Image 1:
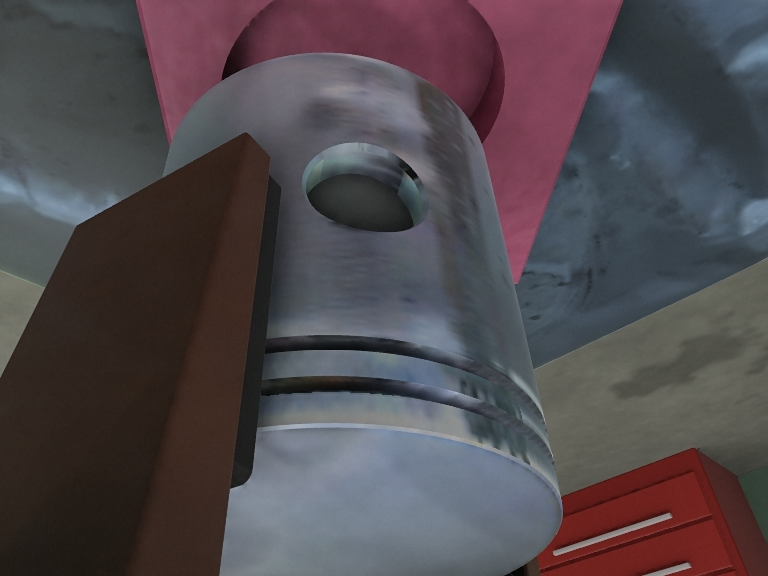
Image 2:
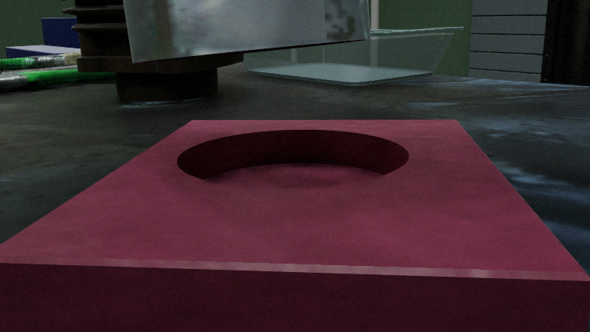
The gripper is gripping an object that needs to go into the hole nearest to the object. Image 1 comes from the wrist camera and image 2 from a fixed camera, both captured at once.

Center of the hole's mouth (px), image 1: (365, 106)
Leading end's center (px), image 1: (330, 196)
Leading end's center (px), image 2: (253, 51)
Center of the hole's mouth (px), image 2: (292, 153)
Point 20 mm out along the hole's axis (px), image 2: (290, 72)
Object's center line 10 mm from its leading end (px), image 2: (248, 8)
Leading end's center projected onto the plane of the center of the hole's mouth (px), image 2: (257, 152)
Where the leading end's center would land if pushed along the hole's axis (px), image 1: (320, 106)

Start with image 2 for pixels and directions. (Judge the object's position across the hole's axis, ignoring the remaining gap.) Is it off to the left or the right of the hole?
left

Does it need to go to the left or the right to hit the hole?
right

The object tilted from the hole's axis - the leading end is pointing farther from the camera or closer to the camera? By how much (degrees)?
Closer, 4 degrees

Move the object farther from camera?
No

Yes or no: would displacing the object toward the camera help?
Yes

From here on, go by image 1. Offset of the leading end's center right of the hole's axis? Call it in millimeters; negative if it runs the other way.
-8.9

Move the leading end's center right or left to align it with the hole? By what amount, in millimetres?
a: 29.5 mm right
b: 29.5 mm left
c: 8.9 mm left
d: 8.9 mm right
d
